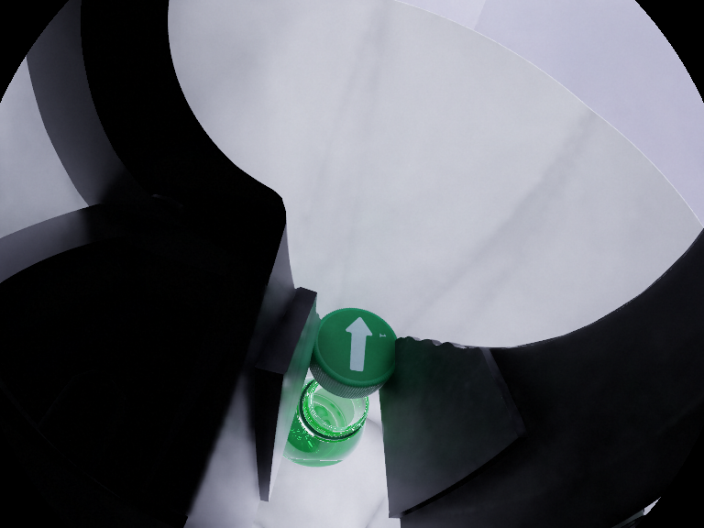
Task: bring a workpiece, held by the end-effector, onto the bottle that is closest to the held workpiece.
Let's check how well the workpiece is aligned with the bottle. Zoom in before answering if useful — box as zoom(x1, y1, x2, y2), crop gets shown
zoom(240, 280, 440, 480)
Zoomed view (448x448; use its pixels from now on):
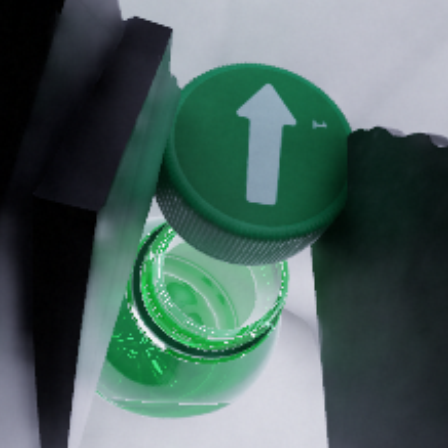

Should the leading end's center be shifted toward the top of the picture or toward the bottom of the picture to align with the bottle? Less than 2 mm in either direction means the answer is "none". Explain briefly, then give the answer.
Leading end at (245, 178), bottle at (223, 271)
Gap along the axis ≈ 18.8 mm
Pushed straight on, it lands at (220, 212)
Its miss has a component of 58.6 px toward the top of the picture
Scale that way ≈ 5.11 px/mm
Offset = 58.6 / 5.11 = 11.5 mm
=> Down

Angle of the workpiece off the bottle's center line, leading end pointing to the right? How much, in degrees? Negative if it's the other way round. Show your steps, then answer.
Leading end at (245, 178)
10 mm back along its center line: (260, 150)
If it were straight, that would be at (262, 154)
The difference has a component of 1.8 px to the left
At about 6.69 px/mm, that's 1.8 / 6.69 = 0.3 mm
Its back end leans asin(0.3 / 10) = 2° that way, so its leading end points to the right
=> 2

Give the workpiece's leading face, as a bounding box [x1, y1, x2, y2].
[151, 99, 334, 266]

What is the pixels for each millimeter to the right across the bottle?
5.5

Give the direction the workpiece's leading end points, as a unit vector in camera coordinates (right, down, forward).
[-0.23, 0.70, 0.68]
